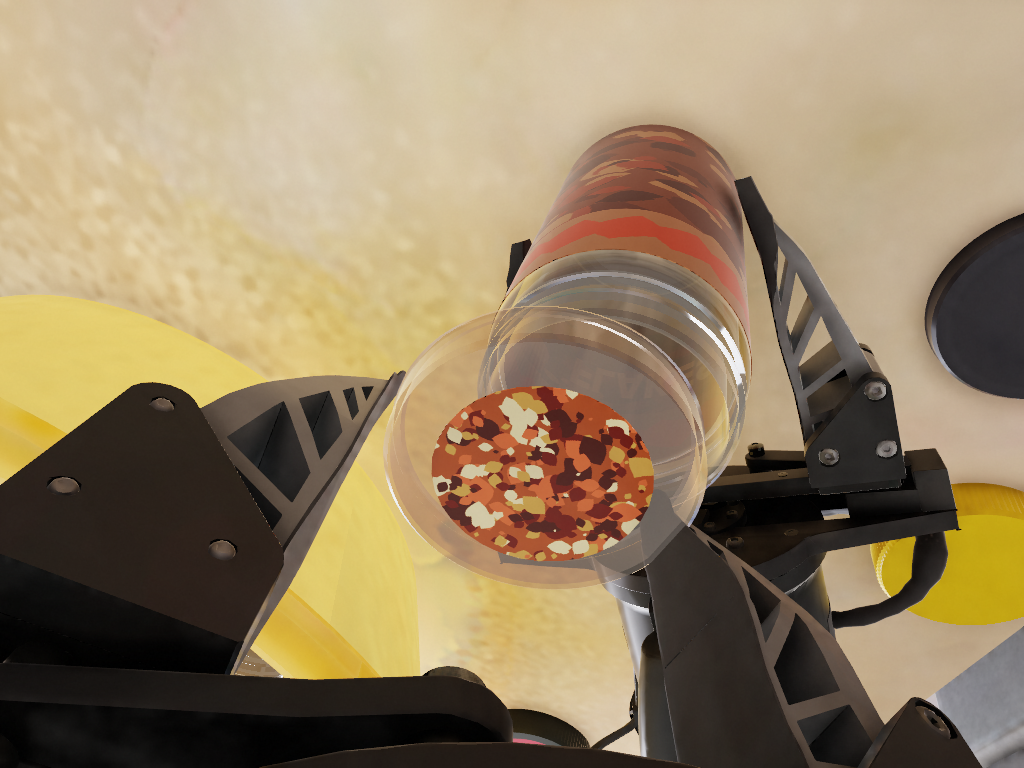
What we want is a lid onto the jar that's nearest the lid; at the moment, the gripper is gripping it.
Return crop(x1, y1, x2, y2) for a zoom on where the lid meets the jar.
crop(250, 168, 850, 768)
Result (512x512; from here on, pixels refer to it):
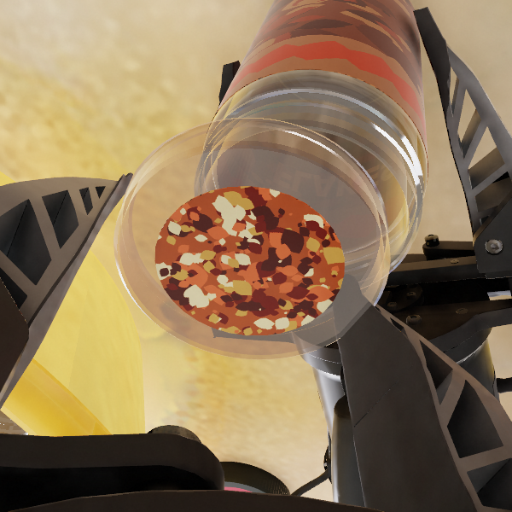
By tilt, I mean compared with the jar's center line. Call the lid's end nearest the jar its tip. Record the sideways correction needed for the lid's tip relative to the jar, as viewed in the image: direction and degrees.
Right, 7°
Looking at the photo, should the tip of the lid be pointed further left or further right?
It should be pointed further right.
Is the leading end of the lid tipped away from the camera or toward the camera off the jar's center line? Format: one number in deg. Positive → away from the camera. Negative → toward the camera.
6
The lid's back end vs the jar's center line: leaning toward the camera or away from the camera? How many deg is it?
toward, 6 deg
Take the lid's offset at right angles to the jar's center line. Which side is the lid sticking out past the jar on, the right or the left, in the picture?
left
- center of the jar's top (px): (300, 219)
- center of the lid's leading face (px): (251, 235)
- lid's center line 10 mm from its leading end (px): (248, 261)
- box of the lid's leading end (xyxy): [122, 115, 387, 331]
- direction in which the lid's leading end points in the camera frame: [0.11, -0.52, 0.85]
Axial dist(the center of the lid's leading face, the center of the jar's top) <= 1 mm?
no
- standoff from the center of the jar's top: 0.0102 m
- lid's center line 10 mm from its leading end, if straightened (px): (243, 263)
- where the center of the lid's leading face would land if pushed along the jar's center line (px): (259, 211)
